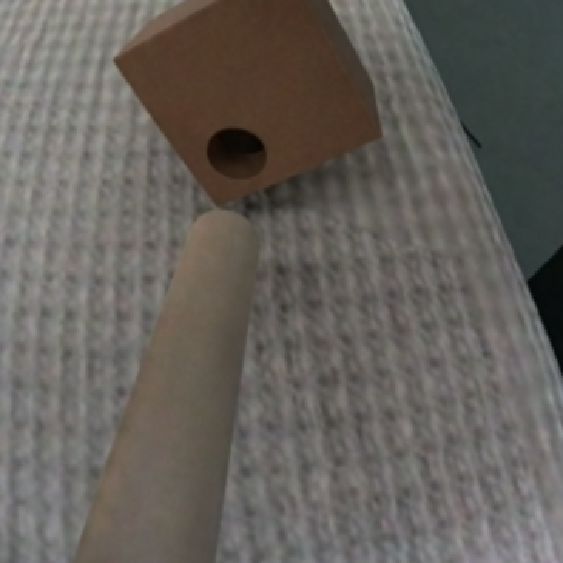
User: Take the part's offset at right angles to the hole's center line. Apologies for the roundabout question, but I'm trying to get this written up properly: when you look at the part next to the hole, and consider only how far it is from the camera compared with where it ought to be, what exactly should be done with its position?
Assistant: Move it farther from the camera

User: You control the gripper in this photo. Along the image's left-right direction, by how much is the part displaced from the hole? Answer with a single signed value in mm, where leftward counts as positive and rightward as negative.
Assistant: -2.6 mm

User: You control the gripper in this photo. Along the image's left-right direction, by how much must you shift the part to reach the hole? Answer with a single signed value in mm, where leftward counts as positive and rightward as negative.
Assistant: +2.6 mm

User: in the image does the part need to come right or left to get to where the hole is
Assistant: left

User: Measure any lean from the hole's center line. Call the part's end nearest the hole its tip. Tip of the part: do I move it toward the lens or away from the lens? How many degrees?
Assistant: Toward the lens, 8.9°
